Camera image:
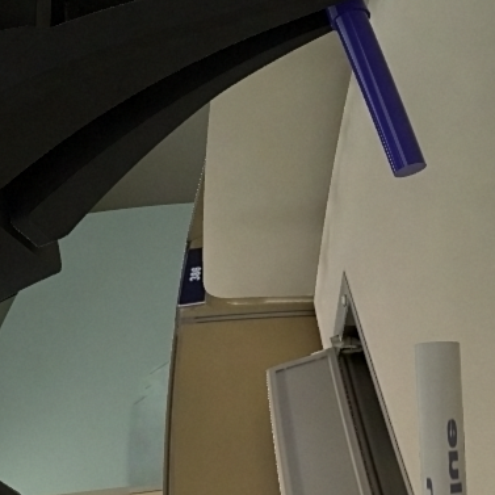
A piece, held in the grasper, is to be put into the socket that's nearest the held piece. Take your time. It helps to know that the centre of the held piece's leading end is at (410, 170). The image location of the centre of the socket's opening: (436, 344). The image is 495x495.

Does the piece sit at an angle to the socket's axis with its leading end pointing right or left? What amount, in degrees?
right, 16.5°

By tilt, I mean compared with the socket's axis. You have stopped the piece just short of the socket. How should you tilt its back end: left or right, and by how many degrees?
Right, 16.5°

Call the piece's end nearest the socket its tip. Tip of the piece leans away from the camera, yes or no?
Yes

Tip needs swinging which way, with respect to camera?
Toward the camera.

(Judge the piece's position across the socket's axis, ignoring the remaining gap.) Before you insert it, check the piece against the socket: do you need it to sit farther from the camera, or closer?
Farther

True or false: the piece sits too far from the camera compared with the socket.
False

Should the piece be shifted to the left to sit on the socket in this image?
No

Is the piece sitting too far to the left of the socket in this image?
Yes

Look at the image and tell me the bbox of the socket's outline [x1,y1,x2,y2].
[417, 341, 456, 346]

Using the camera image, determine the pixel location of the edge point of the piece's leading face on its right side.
(426, 165)

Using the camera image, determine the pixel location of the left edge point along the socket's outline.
(417, 345)

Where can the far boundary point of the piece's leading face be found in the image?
(410, 175)

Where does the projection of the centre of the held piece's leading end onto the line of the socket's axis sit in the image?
(429, 183)

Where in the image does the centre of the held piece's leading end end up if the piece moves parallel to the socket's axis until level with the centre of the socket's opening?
(417, 341)

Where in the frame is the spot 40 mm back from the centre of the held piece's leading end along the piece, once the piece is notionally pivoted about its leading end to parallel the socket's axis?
(406, 12)
